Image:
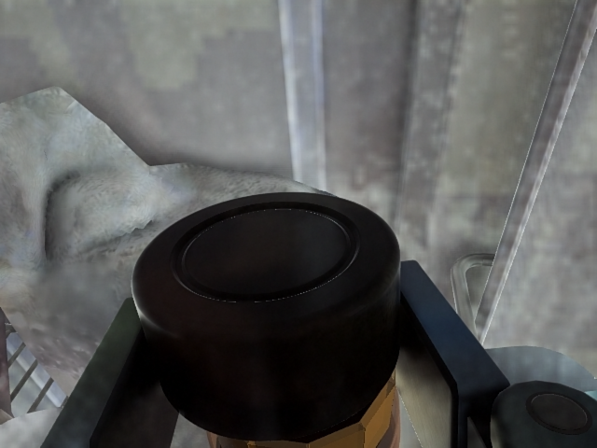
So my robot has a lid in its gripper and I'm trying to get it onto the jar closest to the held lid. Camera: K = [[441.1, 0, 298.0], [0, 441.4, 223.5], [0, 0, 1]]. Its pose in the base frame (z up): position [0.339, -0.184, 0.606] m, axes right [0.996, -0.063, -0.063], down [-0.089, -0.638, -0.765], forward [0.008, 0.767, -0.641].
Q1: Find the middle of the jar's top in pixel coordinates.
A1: (296, 349)

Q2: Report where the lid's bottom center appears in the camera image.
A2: (279, 334)

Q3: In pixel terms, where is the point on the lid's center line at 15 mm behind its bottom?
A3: (270, 266)

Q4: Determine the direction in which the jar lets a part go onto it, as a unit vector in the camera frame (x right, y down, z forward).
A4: [0.06, 0.76, 0.64]

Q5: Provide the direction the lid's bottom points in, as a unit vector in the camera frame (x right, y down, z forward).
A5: [0.08, 0.88, 0.46]

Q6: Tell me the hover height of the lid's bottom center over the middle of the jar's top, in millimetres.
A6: 6 mm

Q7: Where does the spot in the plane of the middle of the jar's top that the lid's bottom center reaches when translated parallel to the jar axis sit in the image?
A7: (281, 351)

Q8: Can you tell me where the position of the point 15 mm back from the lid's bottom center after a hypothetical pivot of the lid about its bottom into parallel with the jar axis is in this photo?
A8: (270, 278)

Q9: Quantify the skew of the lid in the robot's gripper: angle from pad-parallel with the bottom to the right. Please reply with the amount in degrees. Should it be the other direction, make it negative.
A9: -1

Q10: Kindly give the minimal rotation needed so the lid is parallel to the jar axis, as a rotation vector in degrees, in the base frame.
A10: [12, 0, 0]

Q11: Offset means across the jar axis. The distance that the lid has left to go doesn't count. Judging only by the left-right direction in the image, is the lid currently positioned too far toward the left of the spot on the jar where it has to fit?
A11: Yes

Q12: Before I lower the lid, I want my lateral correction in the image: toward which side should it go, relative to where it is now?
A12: The right.

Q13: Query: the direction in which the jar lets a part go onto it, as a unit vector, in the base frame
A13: [0.00, 0.00, -1.00]

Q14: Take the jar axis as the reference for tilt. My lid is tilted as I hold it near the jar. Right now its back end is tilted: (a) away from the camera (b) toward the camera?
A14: a

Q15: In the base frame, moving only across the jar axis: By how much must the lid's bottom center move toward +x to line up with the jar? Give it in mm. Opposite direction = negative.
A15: 3

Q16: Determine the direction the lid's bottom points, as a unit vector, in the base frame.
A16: [0.01, -0.22, -0.98]
